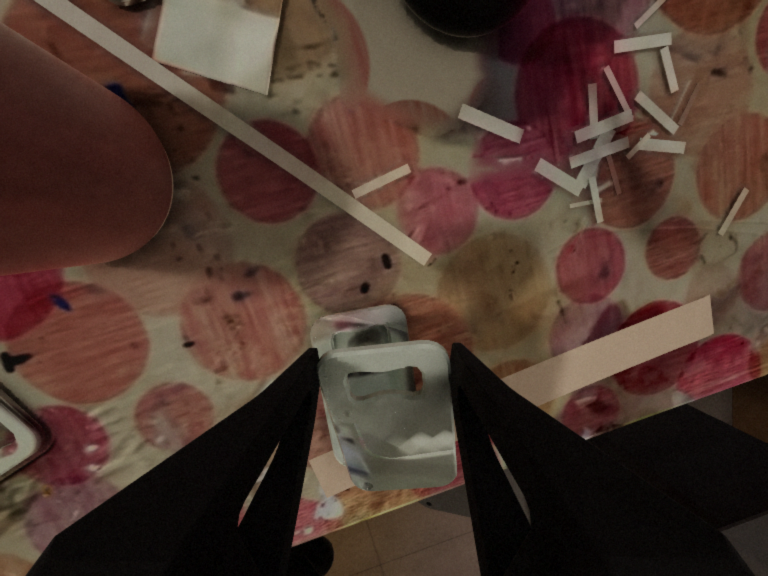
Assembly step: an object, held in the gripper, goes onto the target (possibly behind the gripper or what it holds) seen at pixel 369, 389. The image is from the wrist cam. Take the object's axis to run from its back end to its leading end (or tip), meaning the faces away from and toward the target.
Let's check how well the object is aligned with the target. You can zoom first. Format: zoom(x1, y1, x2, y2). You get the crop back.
zoom(210, 146, 640, 576)
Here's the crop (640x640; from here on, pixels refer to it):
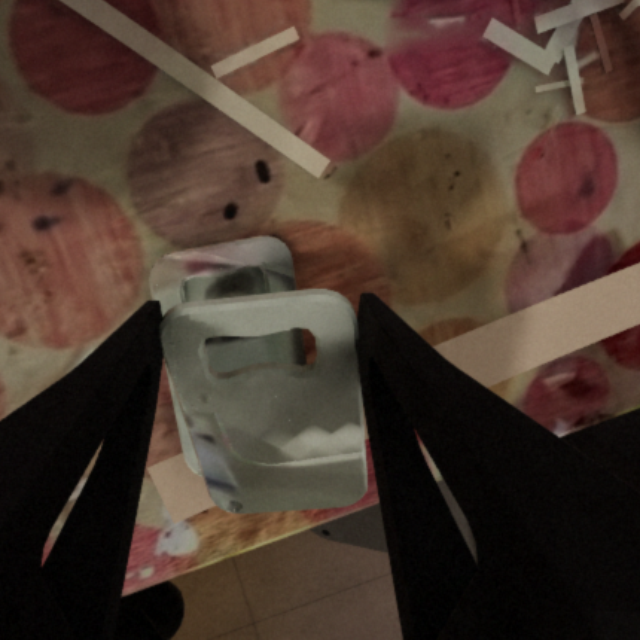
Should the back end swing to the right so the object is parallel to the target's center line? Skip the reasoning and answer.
yes
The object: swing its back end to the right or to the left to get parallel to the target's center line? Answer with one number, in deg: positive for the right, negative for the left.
+13
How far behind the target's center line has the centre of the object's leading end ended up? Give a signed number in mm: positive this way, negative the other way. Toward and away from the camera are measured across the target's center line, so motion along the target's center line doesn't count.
-0.4
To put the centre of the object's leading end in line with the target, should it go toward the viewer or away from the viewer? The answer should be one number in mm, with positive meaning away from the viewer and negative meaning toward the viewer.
+0.4
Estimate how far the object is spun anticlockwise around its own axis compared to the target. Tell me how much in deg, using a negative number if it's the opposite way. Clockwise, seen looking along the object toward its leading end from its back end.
+1
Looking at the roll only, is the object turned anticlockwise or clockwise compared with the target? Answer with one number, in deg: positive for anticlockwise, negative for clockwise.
+1
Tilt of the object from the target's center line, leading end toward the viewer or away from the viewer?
toward
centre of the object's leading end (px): (273, 410)
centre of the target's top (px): (237, 362)
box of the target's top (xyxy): [151, 241, 316, 473]
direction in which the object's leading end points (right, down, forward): [0.02, -0.47, 0.88]
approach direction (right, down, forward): [-0.15, -0.17, 0.97]
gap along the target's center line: 32.7 mm
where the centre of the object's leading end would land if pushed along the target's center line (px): (257, 355)
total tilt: 20°
